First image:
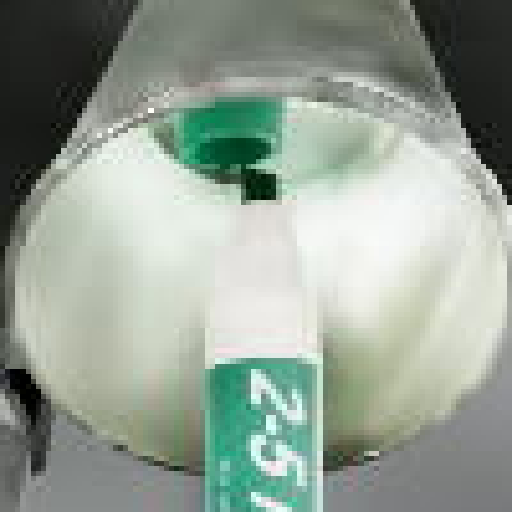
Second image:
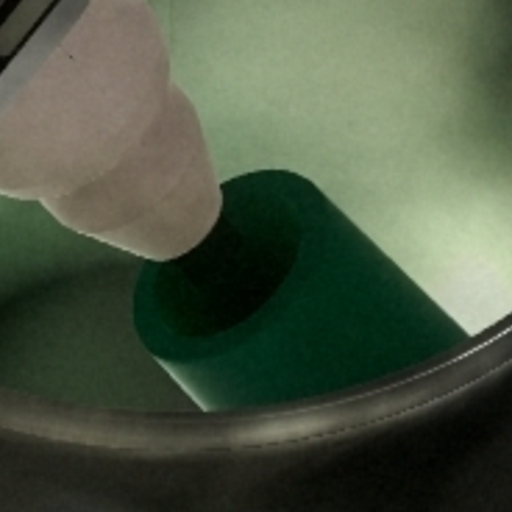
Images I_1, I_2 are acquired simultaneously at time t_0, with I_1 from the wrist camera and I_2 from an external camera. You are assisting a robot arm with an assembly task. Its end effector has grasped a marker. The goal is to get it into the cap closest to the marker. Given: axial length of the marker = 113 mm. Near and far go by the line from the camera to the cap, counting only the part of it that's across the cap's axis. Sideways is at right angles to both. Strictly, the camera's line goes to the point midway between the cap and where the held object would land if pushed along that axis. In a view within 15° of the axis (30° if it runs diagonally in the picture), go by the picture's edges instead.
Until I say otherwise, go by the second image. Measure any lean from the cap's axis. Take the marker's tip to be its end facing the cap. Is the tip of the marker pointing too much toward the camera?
No
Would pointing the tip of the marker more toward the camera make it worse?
No
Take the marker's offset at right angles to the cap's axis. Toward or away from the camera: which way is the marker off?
Toward the camera
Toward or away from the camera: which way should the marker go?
Away from the camera
